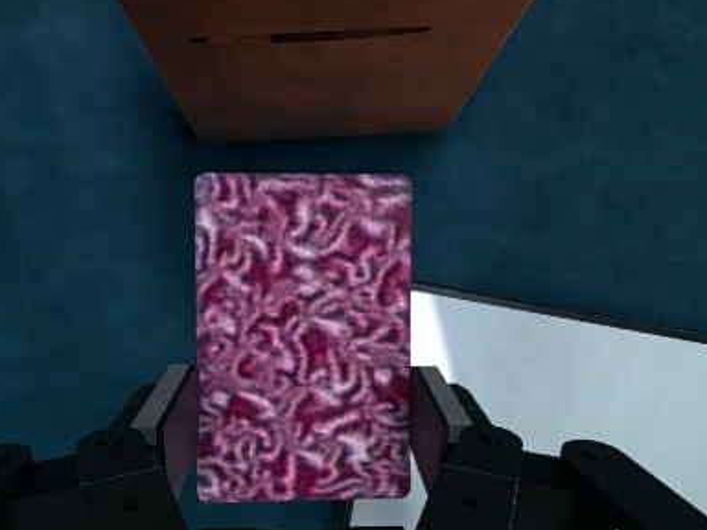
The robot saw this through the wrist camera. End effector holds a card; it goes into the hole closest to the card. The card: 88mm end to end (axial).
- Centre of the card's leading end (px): (304, 173)
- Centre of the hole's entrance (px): (310, 37)
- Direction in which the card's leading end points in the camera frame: [0.00, -1.00, -0.03]
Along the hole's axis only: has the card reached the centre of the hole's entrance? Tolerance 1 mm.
No
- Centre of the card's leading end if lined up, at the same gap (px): (319, 161)
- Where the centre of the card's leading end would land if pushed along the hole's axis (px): (295, 58)
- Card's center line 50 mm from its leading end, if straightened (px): (318, 362)
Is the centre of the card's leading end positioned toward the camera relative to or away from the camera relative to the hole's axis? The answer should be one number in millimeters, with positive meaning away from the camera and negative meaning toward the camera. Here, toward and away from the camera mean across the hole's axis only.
+10
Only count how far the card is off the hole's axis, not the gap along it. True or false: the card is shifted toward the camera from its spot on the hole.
False
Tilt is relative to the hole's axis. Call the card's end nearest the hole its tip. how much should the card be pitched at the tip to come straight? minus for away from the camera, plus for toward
-3.6°
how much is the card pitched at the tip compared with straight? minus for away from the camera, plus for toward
+3.6°
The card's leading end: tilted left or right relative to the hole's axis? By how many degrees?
Right, 4.1°
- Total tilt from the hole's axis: 5.4°
